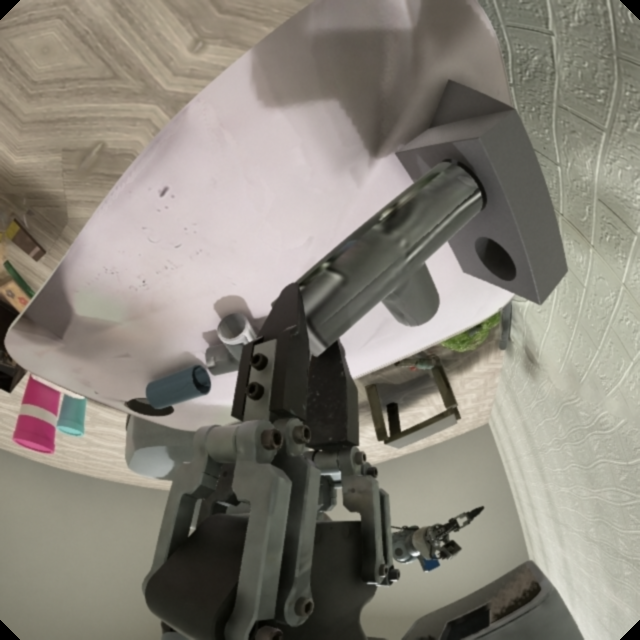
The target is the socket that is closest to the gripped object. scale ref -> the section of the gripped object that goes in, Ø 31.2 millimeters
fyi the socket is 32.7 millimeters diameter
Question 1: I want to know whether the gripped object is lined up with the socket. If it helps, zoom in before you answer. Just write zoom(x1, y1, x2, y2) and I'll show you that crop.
zoom(280, 120, 550, 390)
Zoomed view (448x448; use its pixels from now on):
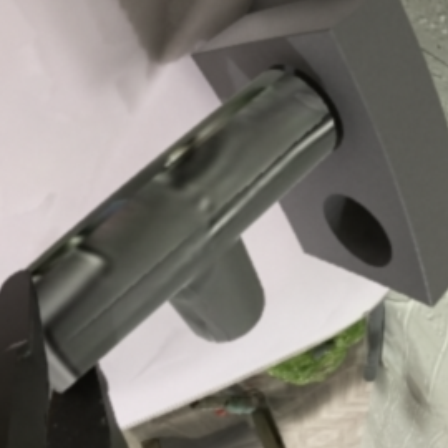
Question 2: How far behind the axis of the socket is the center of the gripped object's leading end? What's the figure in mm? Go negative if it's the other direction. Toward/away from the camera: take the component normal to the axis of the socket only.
-3
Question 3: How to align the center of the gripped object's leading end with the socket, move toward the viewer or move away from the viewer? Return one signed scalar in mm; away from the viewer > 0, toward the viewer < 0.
3
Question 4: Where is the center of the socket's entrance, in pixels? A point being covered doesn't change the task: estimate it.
[301, 109]
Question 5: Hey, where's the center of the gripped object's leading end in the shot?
[295, 113]
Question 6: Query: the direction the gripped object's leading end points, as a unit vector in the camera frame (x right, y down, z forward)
[0.75, -0.66, -0.03]
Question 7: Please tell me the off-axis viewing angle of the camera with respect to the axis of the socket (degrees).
56°
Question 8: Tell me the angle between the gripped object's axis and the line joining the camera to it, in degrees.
56°
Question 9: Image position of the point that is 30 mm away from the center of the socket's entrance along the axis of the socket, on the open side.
[238, 163]
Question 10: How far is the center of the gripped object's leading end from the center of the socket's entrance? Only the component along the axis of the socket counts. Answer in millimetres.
5 mm
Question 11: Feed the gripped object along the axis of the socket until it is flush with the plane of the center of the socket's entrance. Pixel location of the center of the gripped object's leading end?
[305, 105]
